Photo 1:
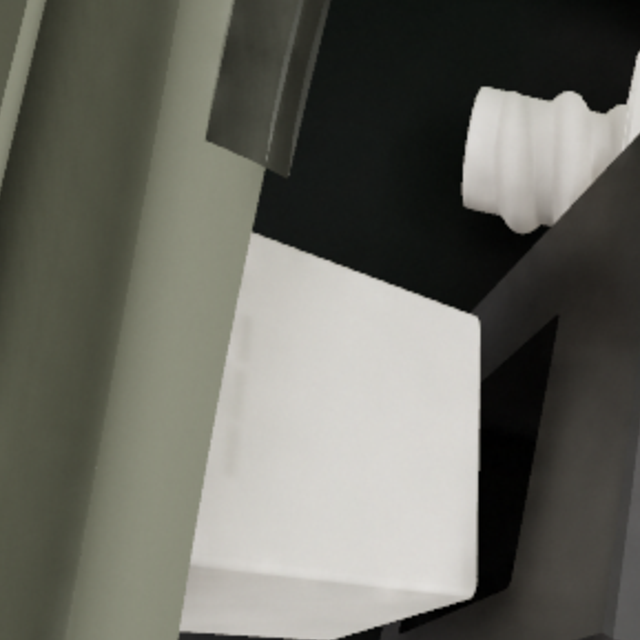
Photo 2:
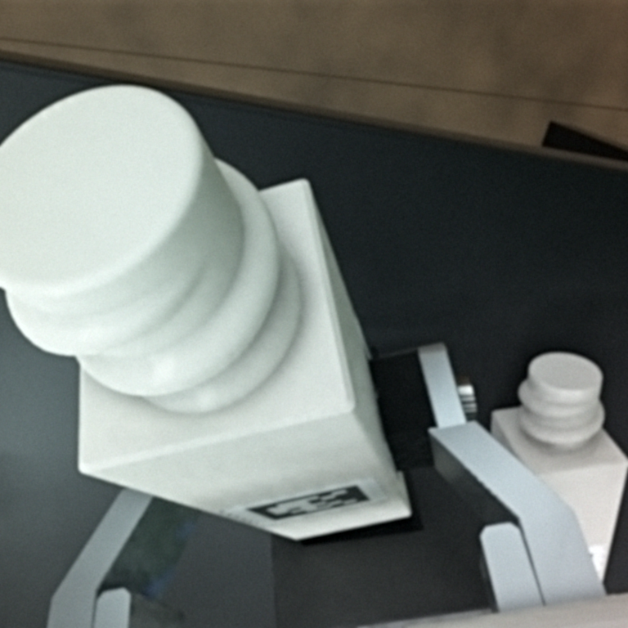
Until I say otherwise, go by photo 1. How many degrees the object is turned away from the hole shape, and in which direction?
2° counterclockwise
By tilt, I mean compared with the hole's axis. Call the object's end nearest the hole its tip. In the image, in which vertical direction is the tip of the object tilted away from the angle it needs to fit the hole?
Up
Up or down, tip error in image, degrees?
Up 5°
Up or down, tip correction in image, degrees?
Down 5°
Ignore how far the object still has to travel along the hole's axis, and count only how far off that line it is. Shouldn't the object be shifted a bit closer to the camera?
No
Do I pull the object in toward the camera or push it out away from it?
Push it out away from the camera, 1 mm.
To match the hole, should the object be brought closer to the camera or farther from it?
Farther
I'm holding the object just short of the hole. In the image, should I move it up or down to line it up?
up
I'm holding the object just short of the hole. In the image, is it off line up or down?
down
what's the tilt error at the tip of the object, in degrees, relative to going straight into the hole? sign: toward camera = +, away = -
-14°
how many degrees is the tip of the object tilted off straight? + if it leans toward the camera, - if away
-14°
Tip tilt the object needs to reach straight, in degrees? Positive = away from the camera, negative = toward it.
-14°
